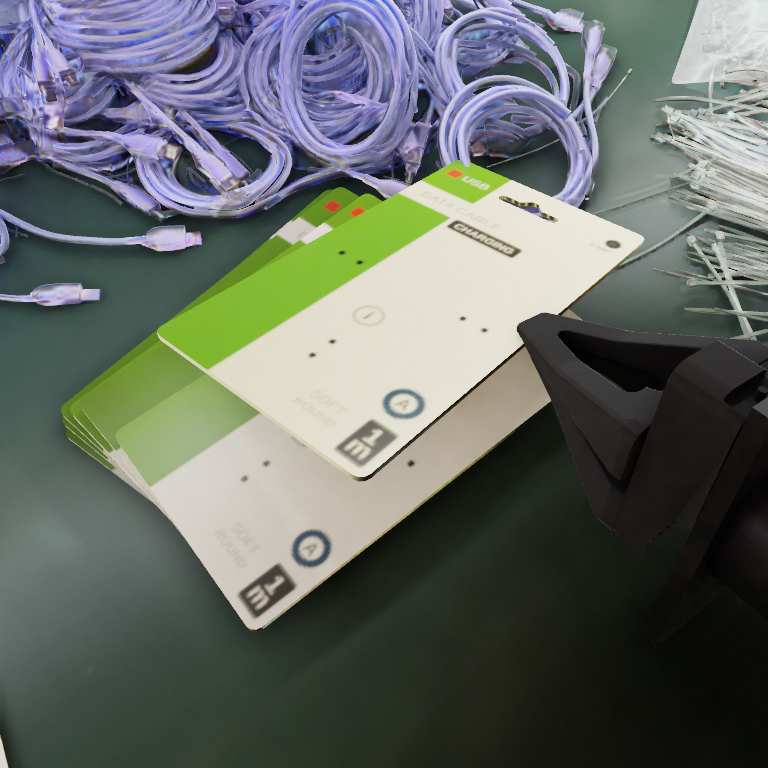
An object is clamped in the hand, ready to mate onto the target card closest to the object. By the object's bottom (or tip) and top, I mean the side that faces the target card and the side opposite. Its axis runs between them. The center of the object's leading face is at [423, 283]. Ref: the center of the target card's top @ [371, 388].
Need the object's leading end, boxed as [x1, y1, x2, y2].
[149, 162, 648, 485]
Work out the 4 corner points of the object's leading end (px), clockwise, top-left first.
[149, 335], [459, 162], [648, 240], [362, 485]
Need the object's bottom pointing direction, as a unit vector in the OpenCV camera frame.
[-0.04, 0.73, 0.68]
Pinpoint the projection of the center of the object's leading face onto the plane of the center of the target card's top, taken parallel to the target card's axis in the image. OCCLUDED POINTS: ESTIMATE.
[422, 330]
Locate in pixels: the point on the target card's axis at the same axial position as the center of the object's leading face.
[368, 344]
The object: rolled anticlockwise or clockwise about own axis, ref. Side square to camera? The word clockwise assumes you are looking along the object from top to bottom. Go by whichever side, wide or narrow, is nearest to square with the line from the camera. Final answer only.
Clockwise
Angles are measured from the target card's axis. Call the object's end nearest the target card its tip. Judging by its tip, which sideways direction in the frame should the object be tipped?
Right
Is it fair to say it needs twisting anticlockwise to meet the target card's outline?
No
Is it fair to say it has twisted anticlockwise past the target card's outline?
Yes
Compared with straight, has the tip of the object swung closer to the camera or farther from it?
closer
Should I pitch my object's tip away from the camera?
Yes.
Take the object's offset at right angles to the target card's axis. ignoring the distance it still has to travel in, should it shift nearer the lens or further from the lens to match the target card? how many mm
nearer the lens, 29.2 mm
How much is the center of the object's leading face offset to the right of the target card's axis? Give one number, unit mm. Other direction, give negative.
+21.3
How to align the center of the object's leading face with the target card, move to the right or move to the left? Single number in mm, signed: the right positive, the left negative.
-21.3
